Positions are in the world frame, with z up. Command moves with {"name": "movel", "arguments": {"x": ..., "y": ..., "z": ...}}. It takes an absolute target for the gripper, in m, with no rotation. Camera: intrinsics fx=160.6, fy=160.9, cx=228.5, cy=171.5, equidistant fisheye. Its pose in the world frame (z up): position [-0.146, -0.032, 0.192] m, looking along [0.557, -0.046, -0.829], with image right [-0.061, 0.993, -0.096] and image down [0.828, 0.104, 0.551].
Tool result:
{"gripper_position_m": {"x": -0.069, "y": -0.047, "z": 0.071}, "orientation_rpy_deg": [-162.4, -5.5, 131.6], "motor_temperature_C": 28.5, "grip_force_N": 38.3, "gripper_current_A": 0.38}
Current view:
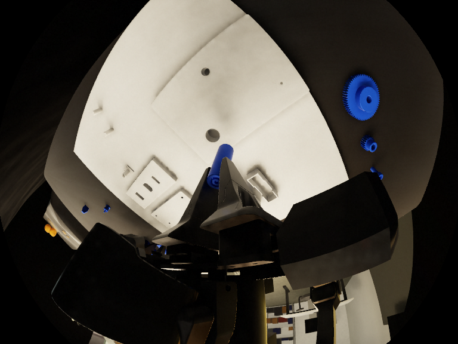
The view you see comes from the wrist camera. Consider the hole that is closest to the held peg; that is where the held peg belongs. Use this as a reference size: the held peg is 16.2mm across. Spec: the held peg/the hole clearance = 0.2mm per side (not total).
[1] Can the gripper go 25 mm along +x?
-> {"name": "movel", "arguments": {"x": -0.044, "y": -0.047, "z": 0.071}}
